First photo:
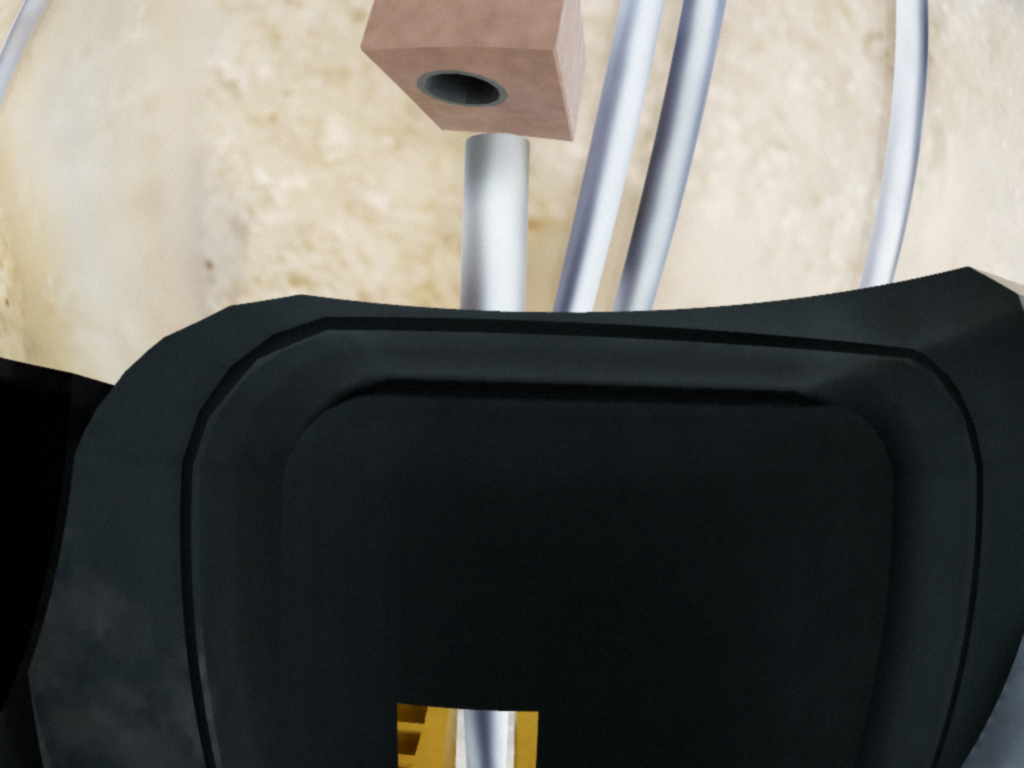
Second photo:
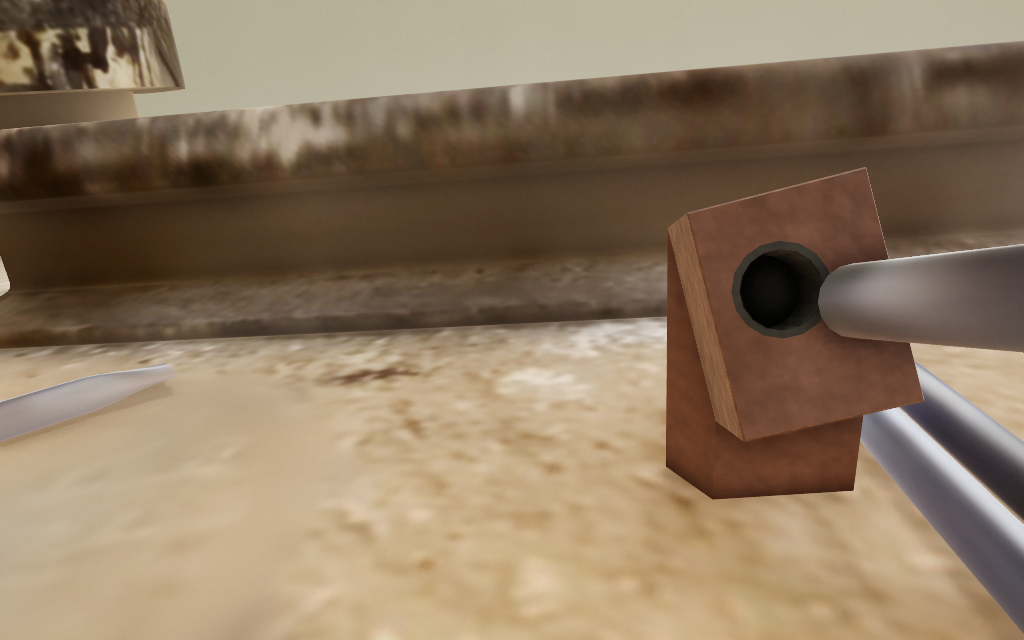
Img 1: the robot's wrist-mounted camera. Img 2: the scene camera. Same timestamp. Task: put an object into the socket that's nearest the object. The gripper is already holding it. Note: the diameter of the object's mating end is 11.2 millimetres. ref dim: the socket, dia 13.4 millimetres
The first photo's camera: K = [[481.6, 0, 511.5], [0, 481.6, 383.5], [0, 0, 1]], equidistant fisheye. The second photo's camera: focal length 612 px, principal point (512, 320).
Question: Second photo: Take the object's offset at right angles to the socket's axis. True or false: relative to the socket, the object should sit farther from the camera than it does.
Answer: False
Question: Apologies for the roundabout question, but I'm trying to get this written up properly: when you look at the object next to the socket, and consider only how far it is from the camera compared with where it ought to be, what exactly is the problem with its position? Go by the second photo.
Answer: It's too far from the camera
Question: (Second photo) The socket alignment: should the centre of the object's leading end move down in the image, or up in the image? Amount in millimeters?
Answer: up, 2.5 mm
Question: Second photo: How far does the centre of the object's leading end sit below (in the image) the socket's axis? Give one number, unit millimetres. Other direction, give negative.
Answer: 2.5
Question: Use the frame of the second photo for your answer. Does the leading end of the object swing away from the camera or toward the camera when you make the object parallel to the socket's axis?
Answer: away
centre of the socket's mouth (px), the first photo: (461, 90)
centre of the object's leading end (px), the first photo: (497, 142)
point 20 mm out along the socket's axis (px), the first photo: (440, 195)
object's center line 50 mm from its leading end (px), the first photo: (489, 420)
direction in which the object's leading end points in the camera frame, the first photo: [0.03, -0.98, -0.20]
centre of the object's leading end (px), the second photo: (853, 300)
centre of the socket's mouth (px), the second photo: (781, 289)
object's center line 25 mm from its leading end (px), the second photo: (988, 298)
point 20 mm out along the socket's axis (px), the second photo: (833, 284)
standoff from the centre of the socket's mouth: 8.4 mm
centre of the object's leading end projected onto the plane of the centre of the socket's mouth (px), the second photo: (830, 301)
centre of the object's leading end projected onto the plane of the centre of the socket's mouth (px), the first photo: (505, 100)
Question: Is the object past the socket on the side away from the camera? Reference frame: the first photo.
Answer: Yes
